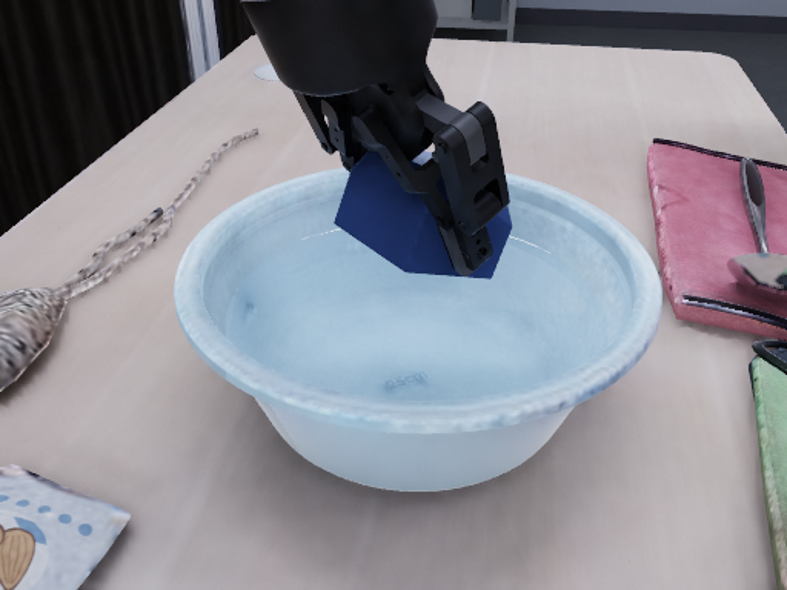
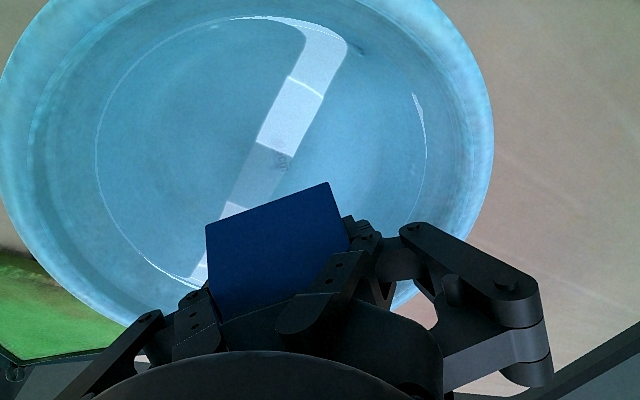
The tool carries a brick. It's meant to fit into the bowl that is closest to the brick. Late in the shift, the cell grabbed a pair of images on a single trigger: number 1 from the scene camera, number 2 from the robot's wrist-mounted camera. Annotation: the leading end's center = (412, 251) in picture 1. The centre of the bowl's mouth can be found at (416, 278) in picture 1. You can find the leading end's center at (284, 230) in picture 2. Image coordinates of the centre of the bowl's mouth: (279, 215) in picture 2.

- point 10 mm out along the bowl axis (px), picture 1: (416, 262)
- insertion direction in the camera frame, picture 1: [0.00, 0.83, 0.55]
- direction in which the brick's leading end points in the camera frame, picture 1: [-0.32, 0.89, 0.31]
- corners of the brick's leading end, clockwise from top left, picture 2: (199, 225), (328, 180), (346, 233), (254, 264)
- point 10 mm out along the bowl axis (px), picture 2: (280, 226)
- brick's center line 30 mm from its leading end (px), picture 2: (296, 280)
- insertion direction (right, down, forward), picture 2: [-0.17, -0.55, 0.82]
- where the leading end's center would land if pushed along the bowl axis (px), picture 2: (283, 213)
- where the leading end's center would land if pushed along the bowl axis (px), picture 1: (412, 276)
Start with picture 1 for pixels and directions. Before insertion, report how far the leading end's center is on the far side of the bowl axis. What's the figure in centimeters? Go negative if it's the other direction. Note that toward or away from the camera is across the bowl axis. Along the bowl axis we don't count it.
+0.12
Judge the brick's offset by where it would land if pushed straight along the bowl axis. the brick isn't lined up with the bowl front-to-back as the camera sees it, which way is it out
back, away from the camera
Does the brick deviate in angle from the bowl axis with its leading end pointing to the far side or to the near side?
near side
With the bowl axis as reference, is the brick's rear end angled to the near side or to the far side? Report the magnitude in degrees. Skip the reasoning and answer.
far side, 15 deg
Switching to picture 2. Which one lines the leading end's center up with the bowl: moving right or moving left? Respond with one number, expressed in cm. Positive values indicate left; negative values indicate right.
+0.20
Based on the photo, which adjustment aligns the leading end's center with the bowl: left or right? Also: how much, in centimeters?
left, 0.20 cm
